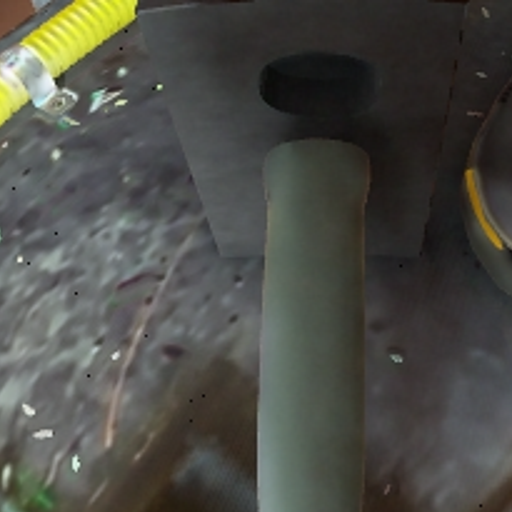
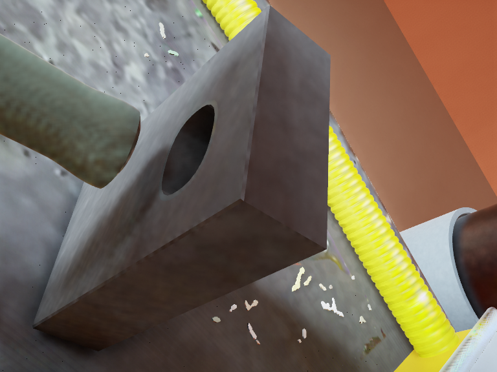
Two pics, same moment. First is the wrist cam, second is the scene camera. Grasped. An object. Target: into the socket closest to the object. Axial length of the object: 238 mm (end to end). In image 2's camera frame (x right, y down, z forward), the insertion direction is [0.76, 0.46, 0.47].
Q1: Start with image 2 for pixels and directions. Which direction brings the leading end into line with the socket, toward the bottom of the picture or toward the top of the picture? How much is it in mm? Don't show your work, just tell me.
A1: Up, 9.8 mm

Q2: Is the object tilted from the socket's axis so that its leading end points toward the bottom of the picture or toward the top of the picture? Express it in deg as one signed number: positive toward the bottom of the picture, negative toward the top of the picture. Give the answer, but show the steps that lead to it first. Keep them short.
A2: Leading end at (123, 151)
20 mm back along its center line: (58, 116)
If it were straight, that would be at (59, 115)
The difference has a component of 0.6 px toward the bottom of the picture
At about 3.73 px/mm, that's 0.6 / 3.73 = 0.2 mm
Its back end leans asin(0.2 / 20) = 1° that way, so its leading end points toward the top of the picture
So: -1

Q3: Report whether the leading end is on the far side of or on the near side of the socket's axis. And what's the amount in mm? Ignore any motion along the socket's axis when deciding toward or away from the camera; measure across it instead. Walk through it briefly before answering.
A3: Image 2: leading end at (123, 151), socket at (187, 148)
Image 1: leading end at (318, 159), socket at (319, 86)
Let g be the gap along the axis, d the offset away from image 2's camera, and s the offset downward in image 2
s ≈ 9.8 mm
In image 2 it looks 15.1 mm out along the axis: 0.94 g + 0.35 d - 0.01 s = 15.1
In image 1 it looks 0.7 mm across the axis (right is positive): -0.6 d + 0.8 s = 0.7
Solving: g = 11.7 mm, d = 11.9 mm
So: Far side, 11.9 mm
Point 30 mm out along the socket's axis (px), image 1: (314, 177)
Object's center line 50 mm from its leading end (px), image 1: (312, 333)
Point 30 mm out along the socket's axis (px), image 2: (91, 90)
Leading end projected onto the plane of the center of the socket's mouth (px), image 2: (157, 171)
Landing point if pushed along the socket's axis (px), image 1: (319, 126)

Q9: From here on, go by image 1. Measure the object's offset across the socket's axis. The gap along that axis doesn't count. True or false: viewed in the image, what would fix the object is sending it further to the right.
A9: False

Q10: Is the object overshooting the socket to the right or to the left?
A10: right

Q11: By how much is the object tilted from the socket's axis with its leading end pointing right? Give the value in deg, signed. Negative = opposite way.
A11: 0

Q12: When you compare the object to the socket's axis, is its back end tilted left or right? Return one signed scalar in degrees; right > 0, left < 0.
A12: 0
